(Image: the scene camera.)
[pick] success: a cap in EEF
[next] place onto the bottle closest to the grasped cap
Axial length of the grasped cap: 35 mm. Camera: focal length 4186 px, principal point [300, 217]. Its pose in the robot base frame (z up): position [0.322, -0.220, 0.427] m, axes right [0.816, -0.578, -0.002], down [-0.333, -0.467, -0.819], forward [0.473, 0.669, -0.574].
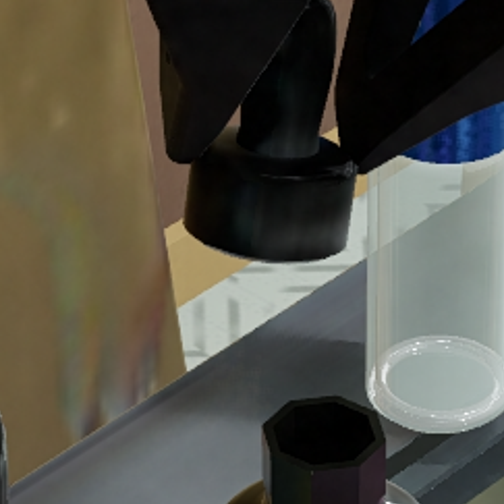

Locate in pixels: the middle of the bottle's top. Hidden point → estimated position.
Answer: [323, 433]
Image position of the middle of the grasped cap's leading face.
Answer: [264, 238]
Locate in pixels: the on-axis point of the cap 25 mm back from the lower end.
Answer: [288, 59]
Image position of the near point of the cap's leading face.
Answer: [266, 267]
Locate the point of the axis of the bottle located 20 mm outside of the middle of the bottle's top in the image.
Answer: [323, 314]
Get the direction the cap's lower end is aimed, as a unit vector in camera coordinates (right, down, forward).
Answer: [-0.13, 0.94, 0.32]
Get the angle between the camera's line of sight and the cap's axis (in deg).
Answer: 70.8°
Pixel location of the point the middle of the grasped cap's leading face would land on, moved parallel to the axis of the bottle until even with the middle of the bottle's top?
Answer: [265, 426]
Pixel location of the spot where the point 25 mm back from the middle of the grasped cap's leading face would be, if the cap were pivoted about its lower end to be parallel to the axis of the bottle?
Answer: [262, 80]
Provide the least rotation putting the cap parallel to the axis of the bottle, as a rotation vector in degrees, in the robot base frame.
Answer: [9, -15, 0]
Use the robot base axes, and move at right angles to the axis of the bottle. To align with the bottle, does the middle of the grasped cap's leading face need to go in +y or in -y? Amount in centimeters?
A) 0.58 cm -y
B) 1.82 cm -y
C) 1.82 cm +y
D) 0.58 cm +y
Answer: A
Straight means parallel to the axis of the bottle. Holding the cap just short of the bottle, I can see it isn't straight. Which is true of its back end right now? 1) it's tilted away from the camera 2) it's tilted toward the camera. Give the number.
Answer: 1
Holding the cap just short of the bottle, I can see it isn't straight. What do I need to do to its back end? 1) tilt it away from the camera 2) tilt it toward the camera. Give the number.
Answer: 2
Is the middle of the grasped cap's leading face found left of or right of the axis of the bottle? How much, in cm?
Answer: Left, 0.79 cm
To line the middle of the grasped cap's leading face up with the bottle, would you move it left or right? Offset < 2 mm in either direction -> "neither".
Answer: Right
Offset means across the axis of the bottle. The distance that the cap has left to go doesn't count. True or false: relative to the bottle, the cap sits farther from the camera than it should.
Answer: True
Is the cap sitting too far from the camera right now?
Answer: Yes
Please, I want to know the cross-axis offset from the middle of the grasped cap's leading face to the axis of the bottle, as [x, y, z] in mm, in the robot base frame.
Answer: [5.6, -5.8, 0.0]
